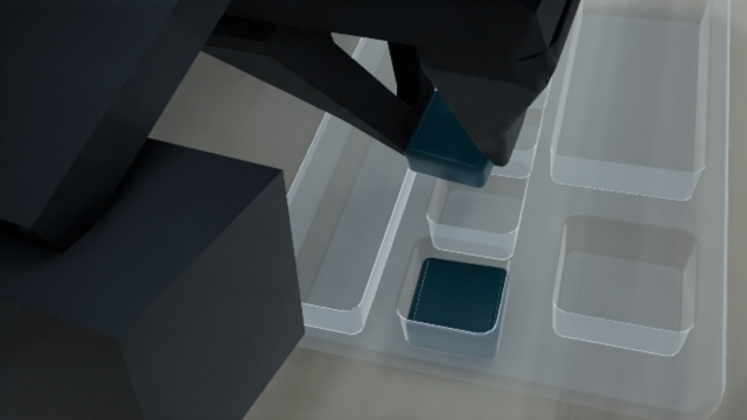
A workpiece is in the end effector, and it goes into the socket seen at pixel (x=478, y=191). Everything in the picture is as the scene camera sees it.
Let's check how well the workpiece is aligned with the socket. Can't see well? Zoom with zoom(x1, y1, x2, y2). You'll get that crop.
zoom(320, 60, 590, 330)
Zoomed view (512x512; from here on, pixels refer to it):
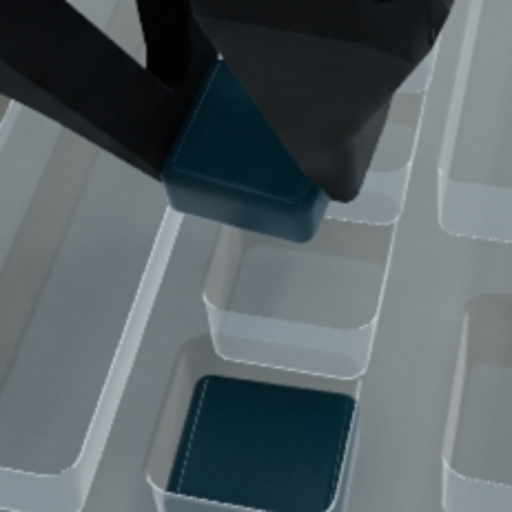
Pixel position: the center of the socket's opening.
[301, 249]
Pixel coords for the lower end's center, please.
[264, 171]
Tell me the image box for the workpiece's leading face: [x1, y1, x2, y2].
[165, 95, 363, 253]
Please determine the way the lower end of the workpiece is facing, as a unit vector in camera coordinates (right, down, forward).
[0.18, 0.50, 0.85]
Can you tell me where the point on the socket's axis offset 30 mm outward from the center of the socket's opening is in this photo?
[301, 73]
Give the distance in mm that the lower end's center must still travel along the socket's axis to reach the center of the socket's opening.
3.5 mm
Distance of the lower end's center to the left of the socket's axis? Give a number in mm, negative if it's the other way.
+4.6
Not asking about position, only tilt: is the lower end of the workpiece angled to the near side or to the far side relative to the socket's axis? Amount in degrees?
far side, 10°
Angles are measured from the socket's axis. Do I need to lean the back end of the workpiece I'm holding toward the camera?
No.
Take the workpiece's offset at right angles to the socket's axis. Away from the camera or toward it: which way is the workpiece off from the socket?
away
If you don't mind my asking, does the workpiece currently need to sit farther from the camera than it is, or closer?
closer
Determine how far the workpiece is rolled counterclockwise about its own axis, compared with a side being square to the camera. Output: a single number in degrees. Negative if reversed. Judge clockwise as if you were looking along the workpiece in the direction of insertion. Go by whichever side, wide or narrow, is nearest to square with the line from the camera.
-28
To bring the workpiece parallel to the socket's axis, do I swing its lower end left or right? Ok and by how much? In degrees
left, 4°
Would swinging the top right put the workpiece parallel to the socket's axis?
yes
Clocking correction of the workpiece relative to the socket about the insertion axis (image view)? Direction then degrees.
CCW 9 deg
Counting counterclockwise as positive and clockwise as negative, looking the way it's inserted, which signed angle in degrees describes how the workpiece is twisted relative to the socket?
-9°
